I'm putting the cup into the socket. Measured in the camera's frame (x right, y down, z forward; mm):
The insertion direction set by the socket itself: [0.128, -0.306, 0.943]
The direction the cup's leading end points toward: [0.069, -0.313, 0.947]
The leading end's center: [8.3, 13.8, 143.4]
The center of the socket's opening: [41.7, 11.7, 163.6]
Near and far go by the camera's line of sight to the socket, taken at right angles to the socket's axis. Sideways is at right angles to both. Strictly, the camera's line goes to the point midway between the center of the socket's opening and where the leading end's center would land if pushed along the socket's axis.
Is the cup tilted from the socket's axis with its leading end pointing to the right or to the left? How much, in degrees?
Left, 3°

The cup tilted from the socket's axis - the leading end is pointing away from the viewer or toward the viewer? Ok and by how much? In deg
Toward, 1°

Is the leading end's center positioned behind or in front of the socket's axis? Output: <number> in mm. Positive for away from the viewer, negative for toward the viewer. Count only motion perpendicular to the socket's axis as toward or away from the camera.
-7.6

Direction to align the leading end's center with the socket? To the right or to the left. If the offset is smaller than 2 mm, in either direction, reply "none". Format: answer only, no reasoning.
Right
